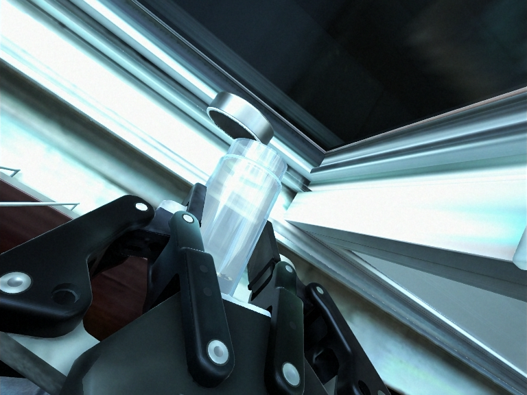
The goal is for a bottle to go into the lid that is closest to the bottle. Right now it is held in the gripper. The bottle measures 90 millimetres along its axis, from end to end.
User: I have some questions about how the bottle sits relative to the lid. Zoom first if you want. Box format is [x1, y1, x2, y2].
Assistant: [150, 50, 390, 290]
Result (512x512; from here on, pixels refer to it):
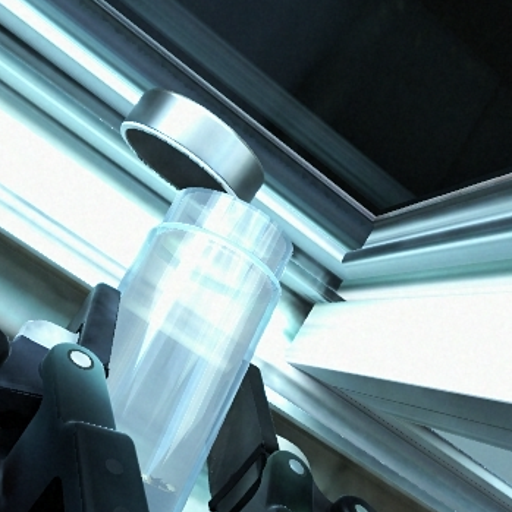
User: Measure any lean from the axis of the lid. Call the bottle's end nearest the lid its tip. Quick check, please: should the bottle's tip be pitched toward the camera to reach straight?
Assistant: Yes
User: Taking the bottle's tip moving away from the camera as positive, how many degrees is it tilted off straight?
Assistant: 11°
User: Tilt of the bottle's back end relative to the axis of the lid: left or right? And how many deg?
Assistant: Right, 7°
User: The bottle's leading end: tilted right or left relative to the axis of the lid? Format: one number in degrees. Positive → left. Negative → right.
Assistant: 7
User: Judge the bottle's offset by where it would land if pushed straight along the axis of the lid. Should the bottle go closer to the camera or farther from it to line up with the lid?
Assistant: Farther
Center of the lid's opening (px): (181, 173)
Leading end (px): (233, 226)
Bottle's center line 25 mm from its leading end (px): (198, 298)
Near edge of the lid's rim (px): (188, 155)
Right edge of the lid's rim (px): (236, 212)
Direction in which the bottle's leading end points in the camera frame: [0.41, -0.87, 0.27]
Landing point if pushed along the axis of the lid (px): (243, 212)
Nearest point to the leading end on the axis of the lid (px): (171, 187)
